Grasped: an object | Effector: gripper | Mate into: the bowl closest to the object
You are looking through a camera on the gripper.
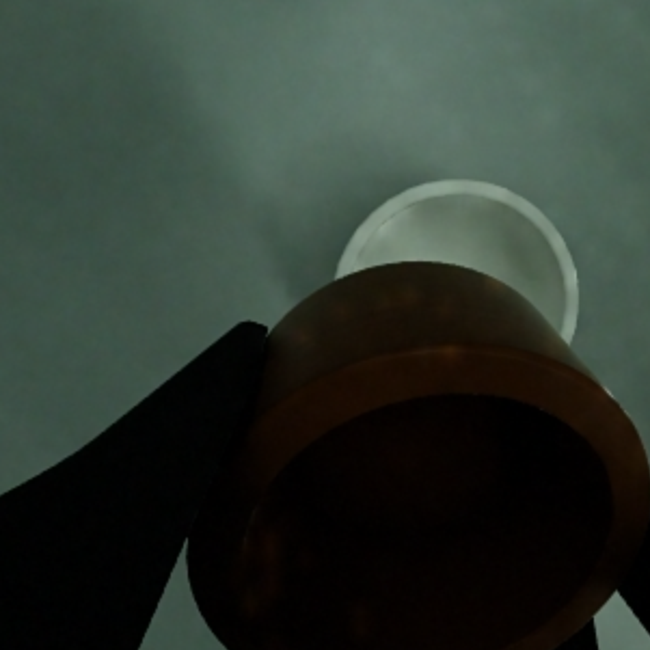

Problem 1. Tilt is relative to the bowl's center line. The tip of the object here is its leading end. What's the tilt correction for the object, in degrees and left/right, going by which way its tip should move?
3° right
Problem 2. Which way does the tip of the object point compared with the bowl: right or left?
Left
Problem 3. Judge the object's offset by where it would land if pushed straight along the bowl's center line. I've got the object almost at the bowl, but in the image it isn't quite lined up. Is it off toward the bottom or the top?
top
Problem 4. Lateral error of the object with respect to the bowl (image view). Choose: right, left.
Left
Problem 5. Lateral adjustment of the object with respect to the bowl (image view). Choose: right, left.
Right
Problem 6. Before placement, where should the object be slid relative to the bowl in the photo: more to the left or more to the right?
It should be slid more to the right.
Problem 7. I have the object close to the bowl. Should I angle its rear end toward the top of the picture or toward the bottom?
Top
